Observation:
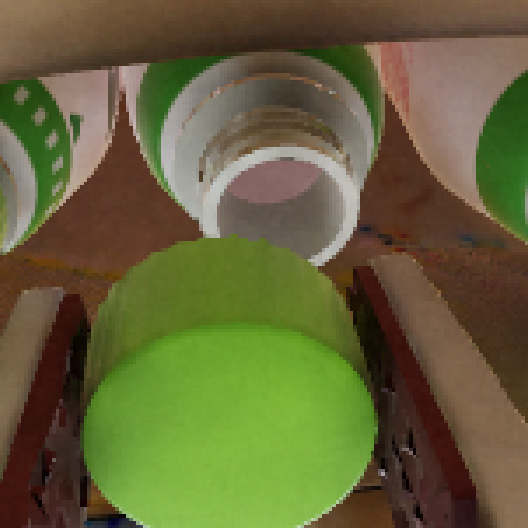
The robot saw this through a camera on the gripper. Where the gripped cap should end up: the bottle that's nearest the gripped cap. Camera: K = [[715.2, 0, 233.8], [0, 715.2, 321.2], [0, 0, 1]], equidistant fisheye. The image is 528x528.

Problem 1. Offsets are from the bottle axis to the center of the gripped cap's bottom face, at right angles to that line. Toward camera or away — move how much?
4 mm away from the camera.

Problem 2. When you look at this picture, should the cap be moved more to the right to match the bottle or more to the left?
right

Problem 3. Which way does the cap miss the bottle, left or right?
left

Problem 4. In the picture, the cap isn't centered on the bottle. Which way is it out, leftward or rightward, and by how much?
Leftward, 10 mm

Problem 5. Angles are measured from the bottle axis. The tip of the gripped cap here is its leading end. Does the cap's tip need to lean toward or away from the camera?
It needs to lean toward the camera.
